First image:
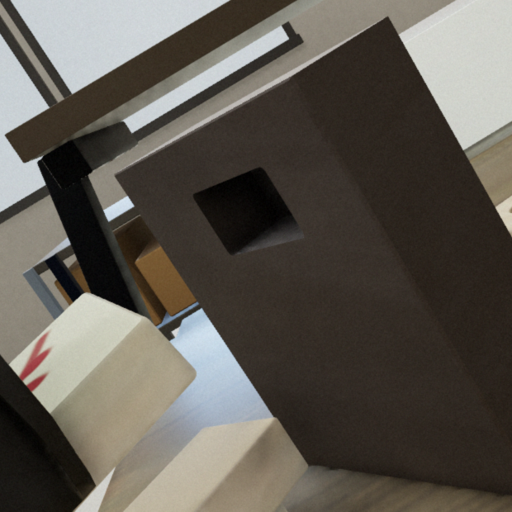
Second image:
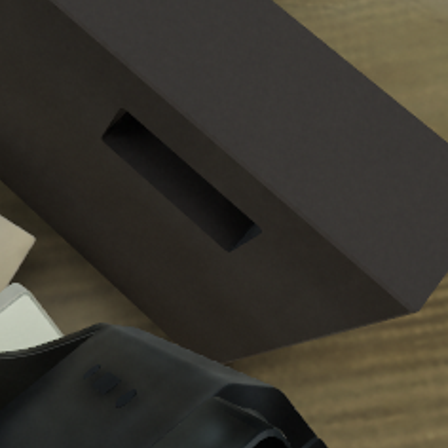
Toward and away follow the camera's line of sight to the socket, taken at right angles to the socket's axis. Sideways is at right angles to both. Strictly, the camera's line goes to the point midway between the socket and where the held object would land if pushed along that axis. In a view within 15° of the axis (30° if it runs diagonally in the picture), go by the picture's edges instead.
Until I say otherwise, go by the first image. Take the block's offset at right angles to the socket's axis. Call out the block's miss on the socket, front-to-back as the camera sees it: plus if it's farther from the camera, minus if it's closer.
-5.5 mm

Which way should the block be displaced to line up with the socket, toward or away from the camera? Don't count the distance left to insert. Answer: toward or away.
away

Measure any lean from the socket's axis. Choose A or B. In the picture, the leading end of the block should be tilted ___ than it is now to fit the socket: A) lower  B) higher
A

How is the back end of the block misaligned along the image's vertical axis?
Tilted down

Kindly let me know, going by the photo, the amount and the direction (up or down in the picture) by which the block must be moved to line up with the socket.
Up, 5.5 mm

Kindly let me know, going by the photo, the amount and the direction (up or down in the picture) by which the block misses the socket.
Down, 5.5 mm

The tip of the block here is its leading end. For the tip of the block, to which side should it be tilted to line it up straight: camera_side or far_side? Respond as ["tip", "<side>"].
["tip", "far_side"]

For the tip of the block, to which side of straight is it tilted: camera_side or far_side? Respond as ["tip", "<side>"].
["tip", "camera_side"]
